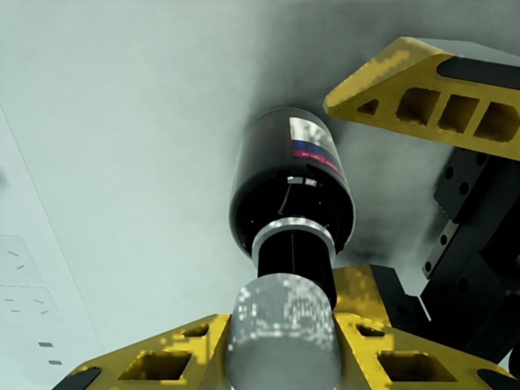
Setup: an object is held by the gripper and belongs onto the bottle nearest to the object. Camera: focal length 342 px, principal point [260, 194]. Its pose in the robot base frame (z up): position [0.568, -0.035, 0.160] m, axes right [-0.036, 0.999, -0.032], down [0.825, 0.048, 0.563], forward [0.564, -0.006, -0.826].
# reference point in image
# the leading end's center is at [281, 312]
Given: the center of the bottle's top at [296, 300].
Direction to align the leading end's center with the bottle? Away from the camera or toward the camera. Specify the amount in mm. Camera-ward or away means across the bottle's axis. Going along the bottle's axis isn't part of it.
Toward, 0.4 mm
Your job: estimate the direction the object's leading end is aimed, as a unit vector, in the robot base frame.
[0.18, 0.02, -0.98]
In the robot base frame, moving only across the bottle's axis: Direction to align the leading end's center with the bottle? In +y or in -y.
+y
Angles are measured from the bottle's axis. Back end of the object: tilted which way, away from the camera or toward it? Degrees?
Toward the camera, 10°
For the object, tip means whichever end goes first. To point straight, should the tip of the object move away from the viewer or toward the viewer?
toward
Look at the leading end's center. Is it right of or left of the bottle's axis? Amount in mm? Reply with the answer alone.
Left, 4.4 mm
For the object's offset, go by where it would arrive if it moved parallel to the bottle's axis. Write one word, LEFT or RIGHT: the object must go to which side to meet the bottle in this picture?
RIGHT
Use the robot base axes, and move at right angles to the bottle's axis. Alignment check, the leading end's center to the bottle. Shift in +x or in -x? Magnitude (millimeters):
-x, 0.9 mm
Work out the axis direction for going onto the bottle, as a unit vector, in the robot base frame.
[0.00, 0.00, -1.00]
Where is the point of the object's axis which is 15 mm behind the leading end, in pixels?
[282, 357]
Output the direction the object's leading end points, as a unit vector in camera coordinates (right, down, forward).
[0.04, -0.41, 0.91]
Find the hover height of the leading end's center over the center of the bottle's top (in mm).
3.7 mm
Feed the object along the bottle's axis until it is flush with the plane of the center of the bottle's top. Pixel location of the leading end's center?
[281, 302]
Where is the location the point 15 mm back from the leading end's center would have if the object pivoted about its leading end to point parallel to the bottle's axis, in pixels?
[282, 364]
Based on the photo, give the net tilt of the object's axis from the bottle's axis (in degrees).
10°
